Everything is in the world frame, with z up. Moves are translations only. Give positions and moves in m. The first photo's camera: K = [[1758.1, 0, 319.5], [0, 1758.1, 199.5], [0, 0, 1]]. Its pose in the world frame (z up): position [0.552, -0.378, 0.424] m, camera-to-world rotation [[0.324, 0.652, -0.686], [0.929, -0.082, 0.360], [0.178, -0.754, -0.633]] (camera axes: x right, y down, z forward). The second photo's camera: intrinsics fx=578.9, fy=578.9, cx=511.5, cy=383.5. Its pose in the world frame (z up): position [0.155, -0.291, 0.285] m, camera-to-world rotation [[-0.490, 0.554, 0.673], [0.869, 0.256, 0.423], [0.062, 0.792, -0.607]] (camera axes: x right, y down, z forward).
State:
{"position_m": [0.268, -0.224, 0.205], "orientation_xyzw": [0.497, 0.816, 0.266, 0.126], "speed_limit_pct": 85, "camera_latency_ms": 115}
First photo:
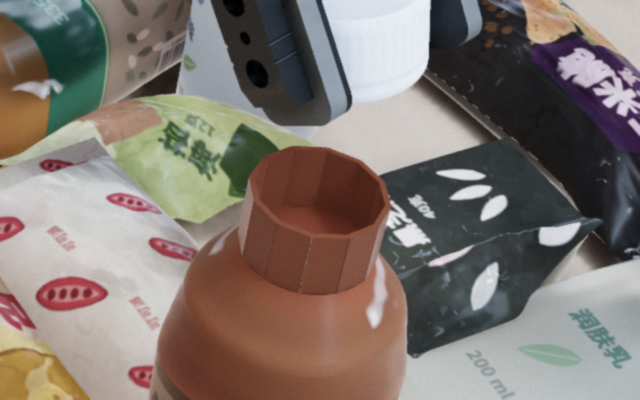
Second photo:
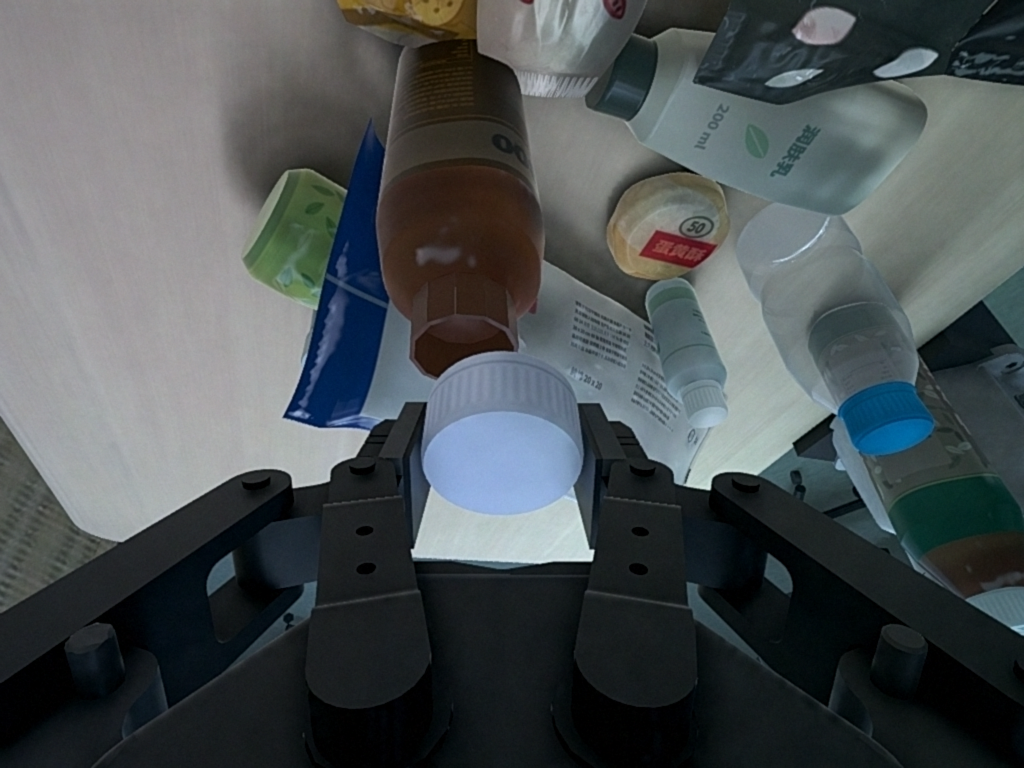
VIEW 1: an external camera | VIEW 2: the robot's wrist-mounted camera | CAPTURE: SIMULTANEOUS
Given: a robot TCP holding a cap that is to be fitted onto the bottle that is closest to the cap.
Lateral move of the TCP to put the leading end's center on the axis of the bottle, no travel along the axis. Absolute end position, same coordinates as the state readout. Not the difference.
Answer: [0.281, -0.229, 0.205]
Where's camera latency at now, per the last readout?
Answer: 115 ms
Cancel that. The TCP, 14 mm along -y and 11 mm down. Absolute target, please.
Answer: [0.268, -0.238, 0.194]
